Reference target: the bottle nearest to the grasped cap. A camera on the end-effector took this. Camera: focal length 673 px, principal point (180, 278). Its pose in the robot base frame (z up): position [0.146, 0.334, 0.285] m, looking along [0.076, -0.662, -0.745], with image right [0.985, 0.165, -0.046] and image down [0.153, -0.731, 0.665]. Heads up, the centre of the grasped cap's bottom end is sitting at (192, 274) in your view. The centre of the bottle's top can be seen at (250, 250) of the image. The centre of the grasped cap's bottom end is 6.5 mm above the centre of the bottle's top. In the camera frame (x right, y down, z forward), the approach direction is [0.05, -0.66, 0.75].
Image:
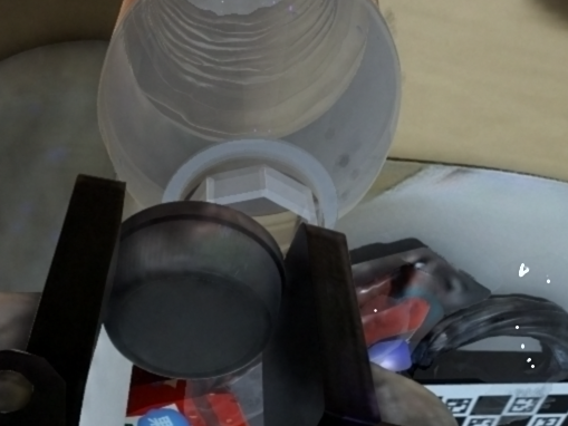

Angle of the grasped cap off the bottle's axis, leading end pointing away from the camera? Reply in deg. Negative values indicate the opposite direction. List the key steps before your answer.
Leading end at (192, 274)
10 mm back along its center line: (188, 321)
If it were straight, that would be at (190, 319)
The difference has a component of 2.6 px away from the camera
At about 4.75 px/mm, that's 2.6 / 4.75 = 0.5 mm
Its back end leans asin(0.5 / 10) = 3° that way, so its leading end points towards the camera
So: -3

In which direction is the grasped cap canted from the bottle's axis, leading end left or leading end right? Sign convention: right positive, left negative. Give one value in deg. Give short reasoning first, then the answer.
Leading end at (192, 274)
10 mm back along its center line: (188, 321)
If it were straight, that would be at (190, 319)
The difference has a component of 1.6 px left
At about 6.72 px/mm, that's 1.6 / 6.72 = 0.2 mm
Its back end leans asin(0.2 / 10) = 1° that way, so its leading end points right
So: 1

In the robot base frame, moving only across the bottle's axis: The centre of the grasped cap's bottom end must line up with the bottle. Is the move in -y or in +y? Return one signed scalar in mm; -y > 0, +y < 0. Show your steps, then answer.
Move right ≈ 9.4 mm, along [0.98, 0.20, 0.00]
Move away from the camera ≈ 0.4 mm, along [0.20, -0.98, 0.00]
y: 9.4 × 0.2 + 0.4 × -0.98 = 1.5 mm
So: -1.5

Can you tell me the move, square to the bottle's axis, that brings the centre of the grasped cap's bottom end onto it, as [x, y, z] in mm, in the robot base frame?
[9.2, 1.6, 0.0]

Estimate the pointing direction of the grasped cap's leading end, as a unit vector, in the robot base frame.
[0.01, 0.06, -1.00]

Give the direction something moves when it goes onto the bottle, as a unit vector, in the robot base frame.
[0.00, 0.00, -1.00]

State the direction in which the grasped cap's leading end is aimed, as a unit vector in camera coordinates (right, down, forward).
[0.07, -0.70, 0.71]

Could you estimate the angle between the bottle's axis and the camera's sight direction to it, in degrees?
39 deg

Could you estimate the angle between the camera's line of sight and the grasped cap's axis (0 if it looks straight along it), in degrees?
45 deg

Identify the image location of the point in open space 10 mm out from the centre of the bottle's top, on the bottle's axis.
(252, 291)

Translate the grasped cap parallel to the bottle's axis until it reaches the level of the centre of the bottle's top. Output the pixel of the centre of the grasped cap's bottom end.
(193, 249)
